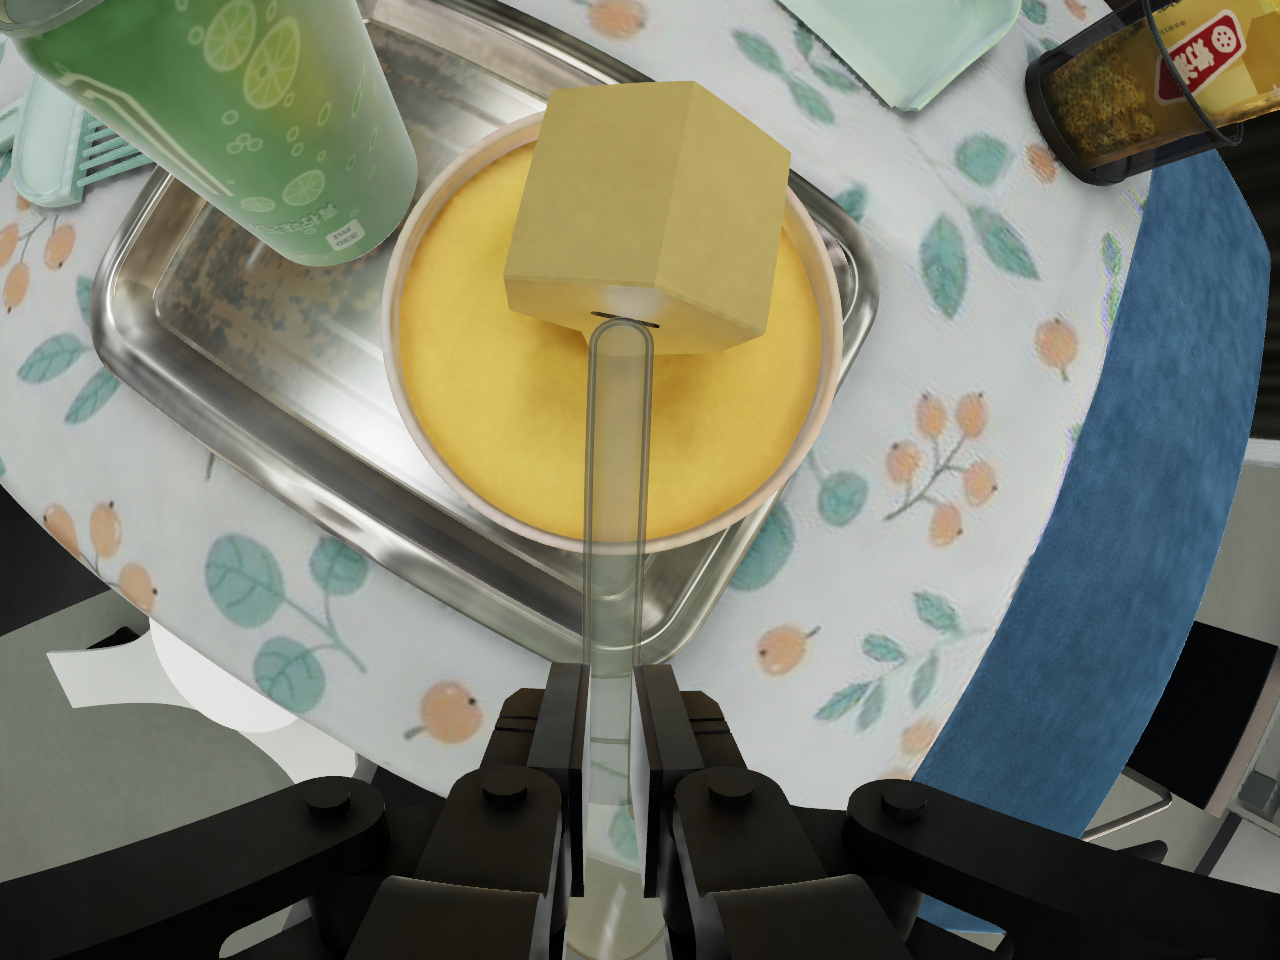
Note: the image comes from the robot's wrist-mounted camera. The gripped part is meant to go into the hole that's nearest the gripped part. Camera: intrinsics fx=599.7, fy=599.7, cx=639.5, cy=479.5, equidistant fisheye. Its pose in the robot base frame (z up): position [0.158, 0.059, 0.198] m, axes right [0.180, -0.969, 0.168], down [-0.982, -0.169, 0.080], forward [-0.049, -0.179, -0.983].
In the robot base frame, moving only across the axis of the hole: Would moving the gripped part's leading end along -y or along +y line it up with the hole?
-y
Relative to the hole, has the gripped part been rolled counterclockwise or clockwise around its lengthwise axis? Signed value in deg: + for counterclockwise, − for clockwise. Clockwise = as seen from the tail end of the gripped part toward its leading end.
13
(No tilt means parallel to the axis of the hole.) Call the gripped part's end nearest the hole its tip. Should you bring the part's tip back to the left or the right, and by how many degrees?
The right, 8°
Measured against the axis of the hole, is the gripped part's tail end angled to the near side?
yes
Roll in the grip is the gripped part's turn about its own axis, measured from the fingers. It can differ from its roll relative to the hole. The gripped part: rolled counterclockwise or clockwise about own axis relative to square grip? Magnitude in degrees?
6° counterclockwise
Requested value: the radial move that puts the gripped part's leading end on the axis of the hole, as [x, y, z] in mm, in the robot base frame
[0.0, -0.9, -2.4]
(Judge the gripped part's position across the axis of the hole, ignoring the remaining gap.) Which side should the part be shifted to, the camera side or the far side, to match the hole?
The far side, 3 mm.
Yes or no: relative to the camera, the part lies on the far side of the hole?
No
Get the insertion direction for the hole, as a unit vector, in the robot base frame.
[1.00, 0.00, 0.00]
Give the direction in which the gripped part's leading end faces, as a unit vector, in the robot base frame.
[0.99, 0.14, -0.04]
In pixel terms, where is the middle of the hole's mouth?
[625, 319]
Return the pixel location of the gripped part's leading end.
[622, 317]
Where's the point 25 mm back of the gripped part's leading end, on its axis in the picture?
[617, 467]
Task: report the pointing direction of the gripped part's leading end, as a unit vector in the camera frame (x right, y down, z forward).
[0.03, -1.00, -0.03]
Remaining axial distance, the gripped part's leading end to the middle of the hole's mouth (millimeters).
0 mm
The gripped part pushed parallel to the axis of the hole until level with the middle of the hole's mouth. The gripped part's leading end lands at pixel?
[622, 316]
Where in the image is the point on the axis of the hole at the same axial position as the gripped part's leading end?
[625, 321]
